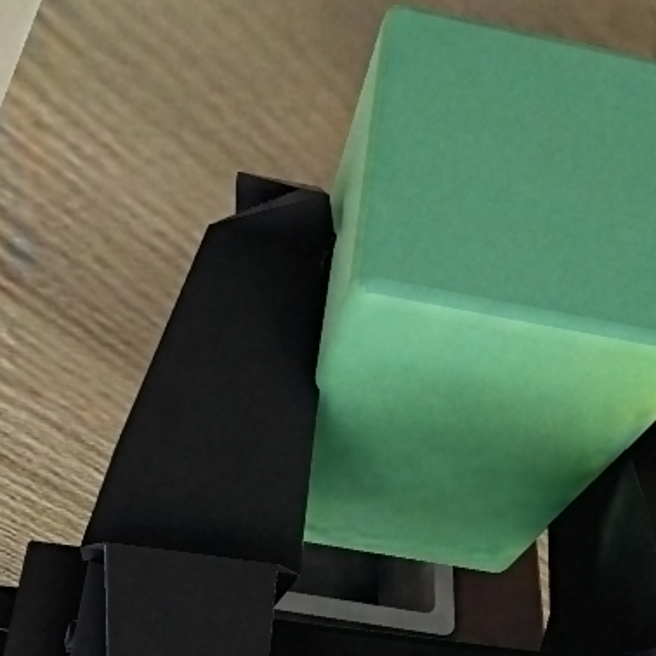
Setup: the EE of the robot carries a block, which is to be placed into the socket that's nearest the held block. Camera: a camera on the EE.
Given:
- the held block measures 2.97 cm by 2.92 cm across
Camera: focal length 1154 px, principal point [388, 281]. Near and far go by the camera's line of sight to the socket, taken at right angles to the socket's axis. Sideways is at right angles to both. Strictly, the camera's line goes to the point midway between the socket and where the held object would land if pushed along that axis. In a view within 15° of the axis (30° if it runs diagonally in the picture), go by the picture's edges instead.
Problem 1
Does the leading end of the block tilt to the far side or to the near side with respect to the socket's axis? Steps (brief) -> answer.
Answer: Leading end at [396, 440]
50 mm back along its center line: [519, 220]
If it were straight, that would be at [560, 141]
The difference has a component of 76.8 px to the near side
At about 6.8 px/mm, that's 76.8 / 6.8 = 11.3 mm
Its tail end leans asin(11.3 / 50) = 13° that way, so its leading end points to the far side
=> far side
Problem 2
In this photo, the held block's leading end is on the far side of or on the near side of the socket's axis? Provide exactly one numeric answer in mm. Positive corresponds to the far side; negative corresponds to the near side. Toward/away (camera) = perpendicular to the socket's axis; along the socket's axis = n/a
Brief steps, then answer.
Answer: Leading end at [396, 440], socket at [336, 502]
Gap along the axis ≈ 30.3 mm
Pushed straight in, it lands at [330, 558]
Its miss has a component of 52.2 px to the near side
Scale that way ≈ 5.95 px/mm
Offset = 52.2 / 5.95 = 8.8 mm
=> -8.8
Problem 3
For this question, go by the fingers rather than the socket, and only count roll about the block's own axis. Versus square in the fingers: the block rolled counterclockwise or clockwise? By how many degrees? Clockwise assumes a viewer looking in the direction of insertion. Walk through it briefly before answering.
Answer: Across its leading end, its midline runs from [279, 420] to [509, 459]
Square in the fingers, that would run from [278, 423] to [509, 457]
So it's rolled about 1° clockwise
=> clockwise, 1 degree
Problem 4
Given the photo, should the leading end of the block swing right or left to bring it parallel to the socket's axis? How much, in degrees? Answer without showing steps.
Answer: 0 degrees
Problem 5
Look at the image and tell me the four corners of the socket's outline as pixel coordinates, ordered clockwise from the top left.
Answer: [245, 398], [432, 434], [435, 614], [223, 581]
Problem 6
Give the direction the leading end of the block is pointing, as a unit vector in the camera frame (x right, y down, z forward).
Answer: [-0.21, 0.49, 0.84]
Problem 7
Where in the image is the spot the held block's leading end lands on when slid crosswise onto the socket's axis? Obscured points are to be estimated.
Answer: [399, 380]
